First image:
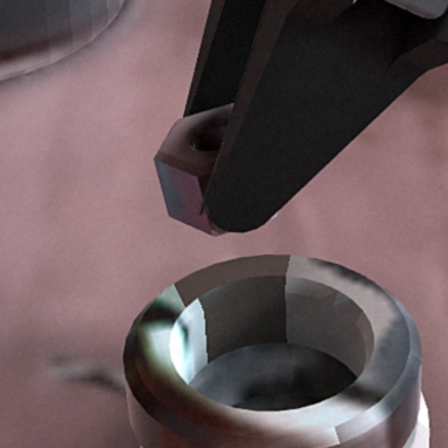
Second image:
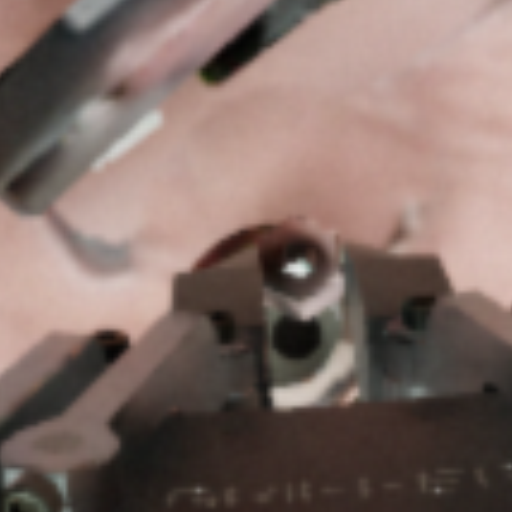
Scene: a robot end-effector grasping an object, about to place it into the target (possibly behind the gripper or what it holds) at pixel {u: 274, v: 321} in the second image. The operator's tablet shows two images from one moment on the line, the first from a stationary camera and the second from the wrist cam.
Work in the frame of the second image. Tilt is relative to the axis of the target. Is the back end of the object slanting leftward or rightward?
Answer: It slants rightward.

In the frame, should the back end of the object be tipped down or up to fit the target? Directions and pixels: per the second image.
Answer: down

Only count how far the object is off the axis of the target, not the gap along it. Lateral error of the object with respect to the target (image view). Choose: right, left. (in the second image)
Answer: Right

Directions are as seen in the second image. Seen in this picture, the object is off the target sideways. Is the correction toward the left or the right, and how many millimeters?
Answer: Toward the left, 6.2 mm

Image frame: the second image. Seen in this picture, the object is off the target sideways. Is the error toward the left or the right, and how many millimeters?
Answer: Toward the right, 6.2 mm

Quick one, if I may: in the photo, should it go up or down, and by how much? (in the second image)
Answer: Down, 3.2 mm

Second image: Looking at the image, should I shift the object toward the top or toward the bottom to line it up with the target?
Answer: Shift it toward the bottom of the image.

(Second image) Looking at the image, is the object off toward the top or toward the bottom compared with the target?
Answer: It's off toward the top of the image.
